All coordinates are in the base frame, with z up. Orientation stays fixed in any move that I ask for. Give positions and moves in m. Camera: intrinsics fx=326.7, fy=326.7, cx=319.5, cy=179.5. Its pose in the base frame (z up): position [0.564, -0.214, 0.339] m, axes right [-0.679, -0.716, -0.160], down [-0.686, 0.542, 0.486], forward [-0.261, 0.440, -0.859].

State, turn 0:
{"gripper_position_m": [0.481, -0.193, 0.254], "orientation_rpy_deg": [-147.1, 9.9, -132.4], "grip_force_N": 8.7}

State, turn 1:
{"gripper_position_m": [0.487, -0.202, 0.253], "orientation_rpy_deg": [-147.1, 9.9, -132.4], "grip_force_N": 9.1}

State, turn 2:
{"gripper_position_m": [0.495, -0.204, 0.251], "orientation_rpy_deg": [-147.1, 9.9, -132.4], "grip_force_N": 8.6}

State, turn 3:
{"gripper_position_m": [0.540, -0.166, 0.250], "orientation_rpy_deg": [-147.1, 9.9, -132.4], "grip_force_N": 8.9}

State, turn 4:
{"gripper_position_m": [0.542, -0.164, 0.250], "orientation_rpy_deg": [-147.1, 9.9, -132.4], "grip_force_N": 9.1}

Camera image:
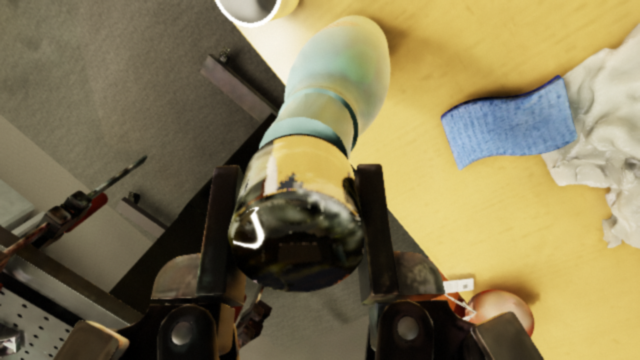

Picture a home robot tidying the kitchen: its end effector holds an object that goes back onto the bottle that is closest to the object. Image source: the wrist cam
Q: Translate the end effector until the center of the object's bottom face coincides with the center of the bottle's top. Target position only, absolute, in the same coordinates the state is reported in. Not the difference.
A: [0.546, -0.168, 0.246]
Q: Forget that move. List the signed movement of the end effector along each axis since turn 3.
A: [0.002, 0.002, 0.000]
